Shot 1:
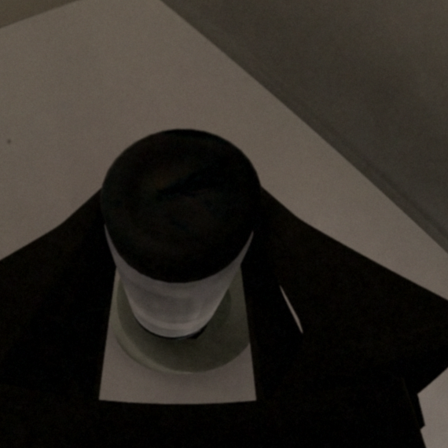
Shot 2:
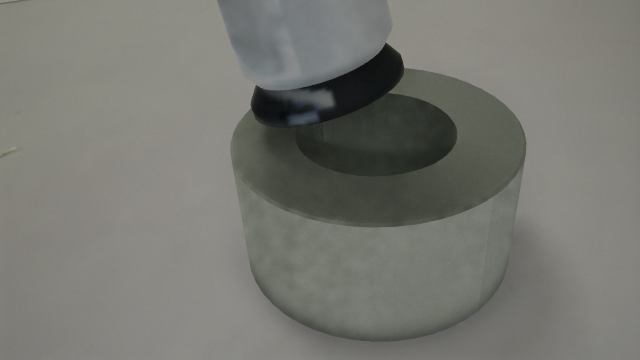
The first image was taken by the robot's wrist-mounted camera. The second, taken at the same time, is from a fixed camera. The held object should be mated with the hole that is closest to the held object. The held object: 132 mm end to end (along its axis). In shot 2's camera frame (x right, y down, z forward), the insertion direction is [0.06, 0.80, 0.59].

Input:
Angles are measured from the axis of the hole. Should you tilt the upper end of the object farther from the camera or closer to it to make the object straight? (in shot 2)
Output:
closer

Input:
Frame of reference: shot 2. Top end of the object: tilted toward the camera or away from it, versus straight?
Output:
Away

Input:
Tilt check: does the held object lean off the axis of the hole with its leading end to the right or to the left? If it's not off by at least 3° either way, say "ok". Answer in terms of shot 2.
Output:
right

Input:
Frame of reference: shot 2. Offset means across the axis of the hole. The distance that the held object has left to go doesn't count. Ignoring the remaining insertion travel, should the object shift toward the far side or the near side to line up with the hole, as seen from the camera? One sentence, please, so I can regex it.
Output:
It should shift toward the near side.
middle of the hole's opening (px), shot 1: (192, 301)
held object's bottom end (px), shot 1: (173, 300)
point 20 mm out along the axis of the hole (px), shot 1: (203, 293)
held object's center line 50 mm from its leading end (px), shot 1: (170, 278)
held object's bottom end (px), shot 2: (327, 89)
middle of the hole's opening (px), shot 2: (375, 130)
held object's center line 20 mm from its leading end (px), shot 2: (305, 20)
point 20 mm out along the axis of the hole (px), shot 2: (374, 66)
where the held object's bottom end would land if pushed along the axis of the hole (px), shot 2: (329, 124)
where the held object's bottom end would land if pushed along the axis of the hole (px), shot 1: (168, 304)

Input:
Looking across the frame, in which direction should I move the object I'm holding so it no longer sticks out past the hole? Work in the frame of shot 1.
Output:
To the right.

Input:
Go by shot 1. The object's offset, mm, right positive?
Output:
-13.3 mm
